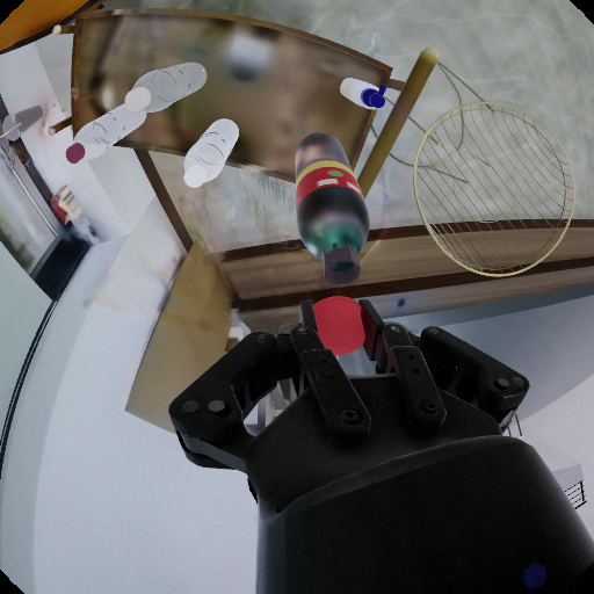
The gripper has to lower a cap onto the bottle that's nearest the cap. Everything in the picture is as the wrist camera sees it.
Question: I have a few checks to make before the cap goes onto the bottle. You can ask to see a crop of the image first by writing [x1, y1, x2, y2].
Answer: [220, 210, 370, 360]
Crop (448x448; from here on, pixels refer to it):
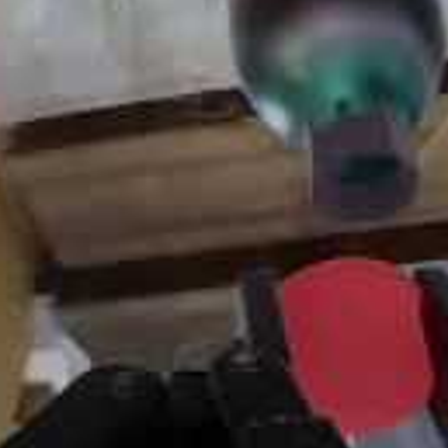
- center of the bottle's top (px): (364, 188)
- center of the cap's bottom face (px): (343, 312)
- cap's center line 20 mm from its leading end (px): (355, 393)
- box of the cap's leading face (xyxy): [262, 256, 422, 361]
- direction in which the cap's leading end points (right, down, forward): [-0.03, -0.72, 0.69]
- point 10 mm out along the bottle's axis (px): (370, 221)
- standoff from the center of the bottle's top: 34 mm
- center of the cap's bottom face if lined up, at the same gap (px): (384, 308)
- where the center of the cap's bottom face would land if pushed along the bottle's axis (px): (327, 193)
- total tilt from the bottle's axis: 4.3°
